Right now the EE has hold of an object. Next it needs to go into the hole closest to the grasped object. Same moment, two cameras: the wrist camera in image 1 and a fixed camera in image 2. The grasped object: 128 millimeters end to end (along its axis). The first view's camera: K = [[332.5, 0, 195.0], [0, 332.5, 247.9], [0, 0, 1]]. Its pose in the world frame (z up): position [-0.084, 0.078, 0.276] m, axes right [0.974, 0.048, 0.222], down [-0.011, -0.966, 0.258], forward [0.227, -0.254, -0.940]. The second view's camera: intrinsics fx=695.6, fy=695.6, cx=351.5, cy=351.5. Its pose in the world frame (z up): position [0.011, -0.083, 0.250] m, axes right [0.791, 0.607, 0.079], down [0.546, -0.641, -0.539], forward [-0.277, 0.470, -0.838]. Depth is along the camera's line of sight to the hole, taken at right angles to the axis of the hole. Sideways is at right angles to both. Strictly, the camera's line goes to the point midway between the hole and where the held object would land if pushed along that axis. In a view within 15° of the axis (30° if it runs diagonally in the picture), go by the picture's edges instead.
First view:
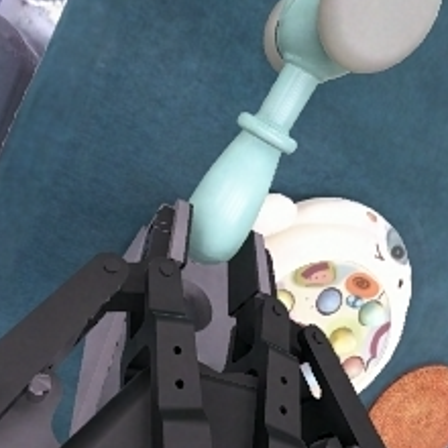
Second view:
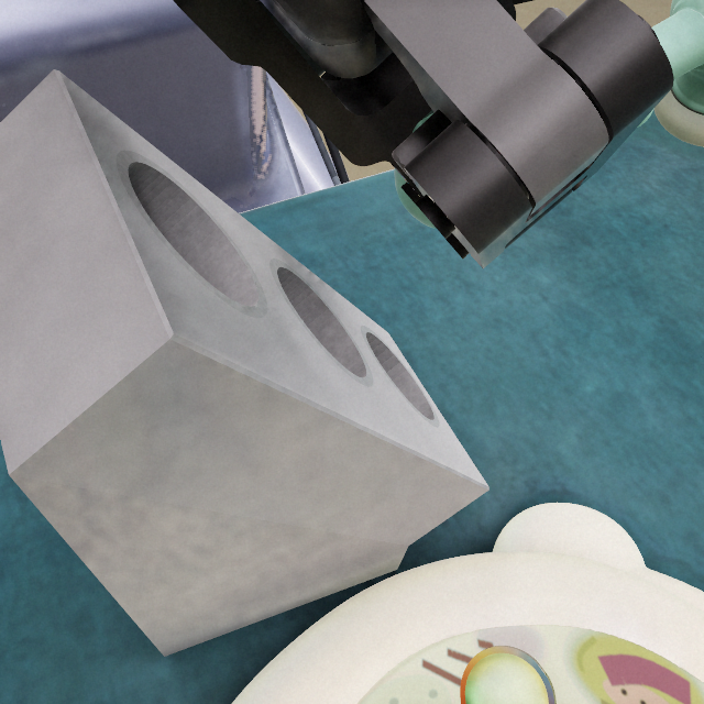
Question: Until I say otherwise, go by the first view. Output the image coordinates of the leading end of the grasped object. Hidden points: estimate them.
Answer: [194, 259]

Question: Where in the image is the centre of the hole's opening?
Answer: [185, 303]

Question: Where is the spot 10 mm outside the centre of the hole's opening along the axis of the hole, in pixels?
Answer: [194, 294]

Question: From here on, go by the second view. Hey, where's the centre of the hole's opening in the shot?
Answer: [323, 321]

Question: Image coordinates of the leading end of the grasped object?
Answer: [402, 200]

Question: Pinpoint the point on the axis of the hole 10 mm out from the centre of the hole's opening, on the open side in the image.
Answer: [353, 297]

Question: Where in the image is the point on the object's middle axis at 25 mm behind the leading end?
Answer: [485, 154]

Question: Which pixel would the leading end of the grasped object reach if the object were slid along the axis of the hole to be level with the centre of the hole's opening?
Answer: [300, 284]

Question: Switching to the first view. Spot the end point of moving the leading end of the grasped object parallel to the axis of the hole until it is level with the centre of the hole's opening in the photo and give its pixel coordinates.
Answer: [164, 294]

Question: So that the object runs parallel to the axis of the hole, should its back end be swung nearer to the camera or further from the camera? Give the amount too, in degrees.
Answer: Nearer, 17 deg

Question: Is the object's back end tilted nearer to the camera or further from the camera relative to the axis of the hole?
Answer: Further
